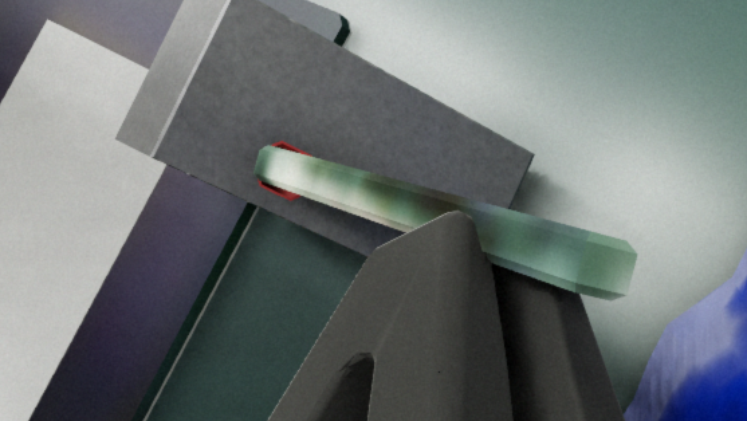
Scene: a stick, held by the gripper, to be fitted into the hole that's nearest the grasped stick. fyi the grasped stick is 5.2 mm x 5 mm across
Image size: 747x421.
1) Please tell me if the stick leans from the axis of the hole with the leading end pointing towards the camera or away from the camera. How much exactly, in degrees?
towards, 0.2°
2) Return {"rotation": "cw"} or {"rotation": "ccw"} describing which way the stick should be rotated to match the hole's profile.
{"rotation": "cw"}
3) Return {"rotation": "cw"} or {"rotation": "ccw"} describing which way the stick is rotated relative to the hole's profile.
{"rotation": "ccw"}
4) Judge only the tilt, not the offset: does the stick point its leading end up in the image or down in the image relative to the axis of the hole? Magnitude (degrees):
down, 1.2°
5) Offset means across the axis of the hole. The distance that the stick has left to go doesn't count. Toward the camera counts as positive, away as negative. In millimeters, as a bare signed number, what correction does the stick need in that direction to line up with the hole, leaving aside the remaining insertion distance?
-5.0
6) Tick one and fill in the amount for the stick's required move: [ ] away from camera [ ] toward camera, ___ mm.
Away from camera, 5.0 mm
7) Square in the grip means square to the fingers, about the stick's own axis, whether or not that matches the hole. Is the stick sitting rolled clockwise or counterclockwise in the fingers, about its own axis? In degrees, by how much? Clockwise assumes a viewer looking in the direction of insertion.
counterclockwise, 12.8°
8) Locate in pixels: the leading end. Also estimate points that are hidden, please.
(274, 165)
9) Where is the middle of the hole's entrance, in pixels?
(286, 170)
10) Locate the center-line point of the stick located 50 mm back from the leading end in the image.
(443, 217)
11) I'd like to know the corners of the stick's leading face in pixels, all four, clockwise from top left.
(261, 143), (295, 152), (286, 187), (251, 178)
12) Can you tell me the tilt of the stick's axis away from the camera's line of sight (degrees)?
20.7°
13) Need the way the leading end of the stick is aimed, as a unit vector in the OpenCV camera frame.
[-0.46, -0.09, 0.88]
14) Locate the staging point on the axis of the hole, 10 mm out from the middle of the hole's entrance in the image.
(310, 180)
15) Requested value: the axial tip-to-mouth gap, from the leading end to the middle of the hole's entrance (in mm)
7.8 mm
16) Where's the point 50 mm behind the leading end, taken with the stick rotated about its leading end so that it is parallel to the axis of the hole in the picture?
(438, 227)
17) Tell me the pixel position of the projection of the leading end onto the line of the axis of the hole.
(305, 178)
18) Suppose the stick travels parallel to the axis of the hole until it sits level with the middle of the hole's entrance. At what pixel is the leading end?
(256, 158)
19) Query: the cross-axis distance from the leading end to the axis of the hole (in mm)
5.0 mm
